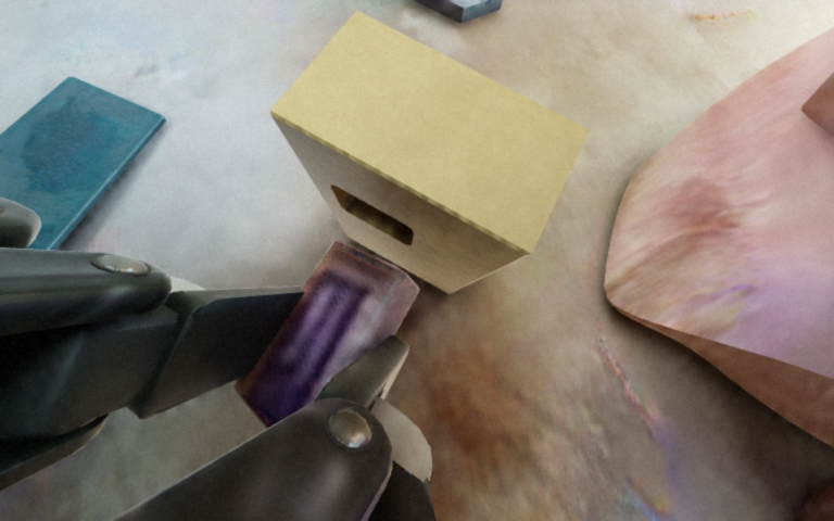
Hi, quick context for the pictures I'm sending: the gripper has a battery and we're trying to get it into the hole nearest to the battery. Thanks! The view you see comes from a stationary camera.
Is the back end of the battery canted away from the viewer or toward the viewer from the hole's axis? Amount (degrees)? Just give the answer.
1° toward
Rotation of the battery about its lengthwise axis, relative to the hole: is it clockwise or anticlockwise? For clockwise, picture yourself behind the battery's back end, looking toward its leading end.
Anticlockwise
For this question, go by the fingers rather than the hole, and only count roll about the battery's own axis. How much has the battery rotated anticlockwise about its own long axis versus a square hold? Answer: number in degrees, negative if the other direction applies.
+16
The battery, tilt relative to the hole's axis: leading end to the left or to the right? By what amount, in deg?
0°
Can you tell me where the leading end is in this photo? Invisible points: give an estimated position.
(378,264)
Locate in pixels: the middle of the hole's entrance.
(373,217)
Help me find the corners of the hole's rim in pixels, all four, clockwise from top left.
(327,181), (414,229), (411,247), (342,208)
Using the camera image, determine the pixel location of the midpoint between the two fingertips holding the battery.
(340,345)
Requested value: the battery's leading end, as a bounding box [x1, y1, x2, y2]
[332, 236, 423, 291]
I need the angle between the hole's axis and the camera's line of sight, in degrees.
74
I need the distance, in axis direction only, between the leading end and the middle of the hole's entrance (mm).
11.6
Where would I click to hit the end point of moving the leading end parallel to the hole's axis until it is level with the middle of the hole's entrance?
(398,231)
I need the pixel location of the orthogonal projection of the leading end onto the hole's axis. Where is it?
(353,249)
